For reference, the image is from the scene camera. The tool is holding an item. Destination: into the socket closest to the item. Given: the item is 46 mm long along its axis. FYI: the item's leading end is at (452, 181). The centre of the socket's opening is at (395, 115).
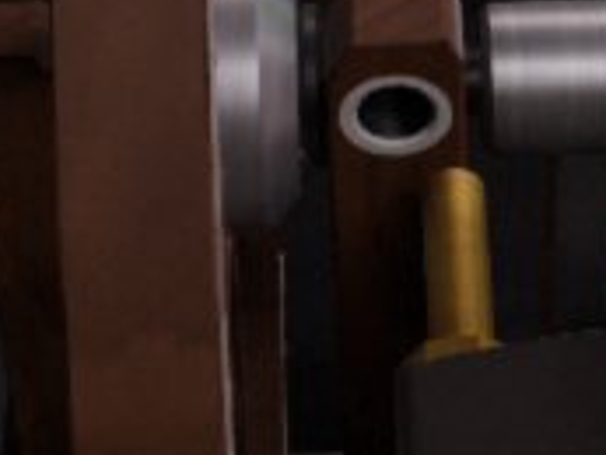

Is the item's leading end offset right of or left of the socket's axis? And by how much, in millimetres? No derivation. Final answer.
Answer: Right, 4.3 mm

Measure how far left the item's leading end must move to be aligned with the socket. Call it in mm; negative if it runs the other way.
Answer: +4.3

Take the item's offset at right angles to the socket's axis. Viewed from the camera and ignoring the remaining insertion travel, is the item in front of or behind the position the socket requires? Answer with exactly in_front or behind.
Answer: behind

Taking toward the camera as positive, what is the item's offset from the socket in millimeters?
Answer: -6.5 mm

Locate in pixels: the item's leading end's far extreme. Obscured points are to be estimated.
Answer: (452, 201)

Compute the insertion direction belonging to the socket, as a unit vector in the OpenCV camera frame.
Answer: [0.08, -0.73, 0.68]

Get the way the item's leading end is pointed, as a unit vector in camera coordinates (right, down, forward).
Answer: [0.08, -0.74, 0.67]

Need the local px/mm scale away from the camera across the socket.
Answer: 8.6

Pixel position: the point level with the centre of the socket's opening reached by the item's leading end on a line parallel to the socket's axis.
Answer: (451, 167)

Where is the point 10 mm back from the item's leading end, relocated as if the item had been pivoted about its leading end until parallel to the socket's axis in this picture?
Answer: (457, 274)
